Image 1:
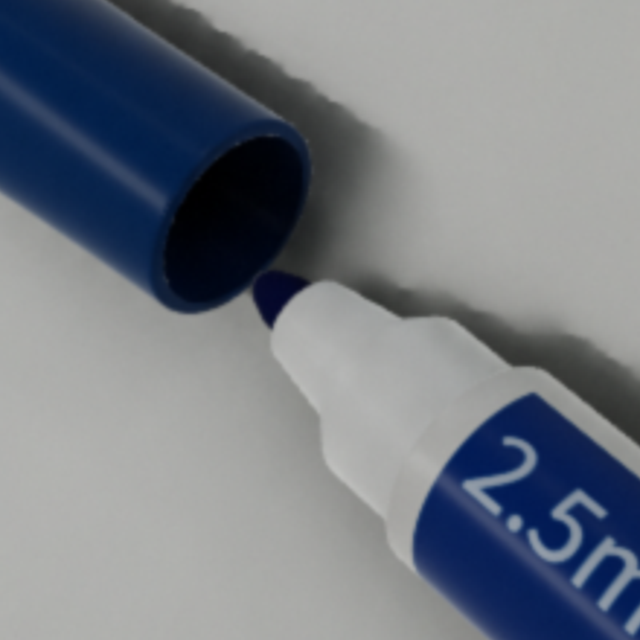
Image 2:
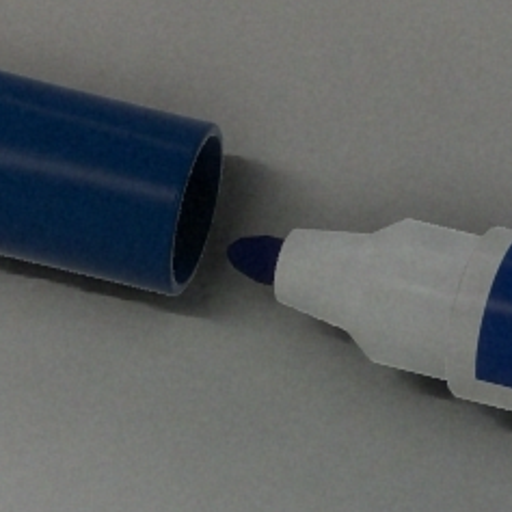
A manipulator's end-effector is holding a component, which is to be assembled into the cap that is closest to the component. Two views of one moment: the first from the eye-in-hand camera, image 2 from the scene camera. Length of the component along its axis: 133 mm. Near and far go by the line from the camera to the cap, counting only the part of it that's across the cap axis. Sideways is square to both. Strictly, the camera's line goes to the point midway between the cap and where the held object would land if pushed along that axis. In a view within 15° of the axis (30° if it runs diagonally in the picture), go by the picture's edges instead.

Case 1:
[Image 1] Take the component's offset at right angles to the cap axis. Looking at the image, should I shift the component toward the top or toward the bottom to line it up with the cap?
Shift it toward the top of the image.
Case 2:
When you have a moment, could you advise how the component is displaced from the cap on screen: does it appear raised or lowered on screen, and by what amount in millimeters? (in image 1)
Lowered, 2.5 mm
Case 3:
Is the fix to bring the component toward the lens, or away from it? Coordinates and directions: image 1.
Toward the lens, 1.4 mm.
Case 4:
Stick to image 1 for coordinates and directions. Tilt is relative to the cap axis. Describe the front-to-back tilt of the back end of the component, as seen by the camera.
Leaning toward the camera
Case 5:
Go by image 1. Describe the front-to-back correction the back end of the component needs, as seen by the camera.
Leaning away from the camera
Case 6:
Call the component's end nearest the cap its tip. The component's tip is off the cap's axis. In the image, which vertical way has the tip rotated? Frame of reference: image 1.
Up
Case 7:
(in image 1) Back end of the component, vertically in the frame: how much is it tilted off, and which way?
5°, down
